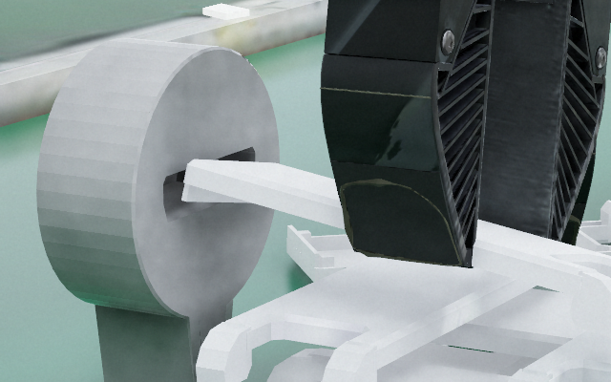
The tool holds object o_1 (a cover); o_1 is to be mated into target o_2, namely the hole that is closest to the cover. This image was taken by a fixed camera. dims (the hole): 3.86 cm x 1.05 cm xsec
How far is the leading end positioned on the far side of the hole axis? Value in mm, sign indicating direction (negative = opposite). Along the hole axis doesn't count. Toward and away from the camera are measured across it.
2.0

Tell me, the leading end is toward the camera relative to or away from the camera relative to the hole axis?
away

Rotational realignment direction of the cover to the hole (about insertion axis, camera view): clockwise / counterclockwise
counterclockwise

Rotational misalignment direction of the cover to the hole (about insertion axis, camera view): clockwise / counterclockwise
clockwise

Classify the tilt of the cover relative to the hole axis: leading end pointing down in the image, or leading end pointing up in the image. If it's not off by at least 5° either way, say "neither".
up

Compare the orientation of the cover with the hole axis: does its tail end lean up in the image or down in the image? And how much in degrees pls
7° down

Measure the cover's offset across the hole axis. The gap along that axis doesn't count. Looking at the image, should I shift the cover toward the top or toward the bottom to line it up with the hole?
Shift it toward the bottom of the image.

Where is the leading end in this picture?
[227, 180]

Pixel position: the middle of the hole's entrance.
[210, 183]

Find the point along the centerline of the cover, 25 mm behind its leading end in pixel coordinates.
[320, 207]

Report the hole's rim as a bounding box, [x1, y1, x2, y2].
[163, 148, 255, 221]

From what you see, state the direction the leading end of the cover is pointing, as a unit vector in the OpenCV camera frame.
[-0.84, -0.24, 0.49]

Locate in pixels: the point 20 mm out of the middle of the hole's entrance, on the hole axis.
[287, 193]

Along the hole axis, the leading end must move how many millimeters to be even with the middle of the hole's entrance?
2.9 mm

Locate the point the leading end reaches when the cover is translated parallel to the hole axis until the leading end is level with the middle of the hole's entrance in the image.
[216, 179]

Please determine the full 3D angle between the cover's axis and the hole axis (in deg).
7
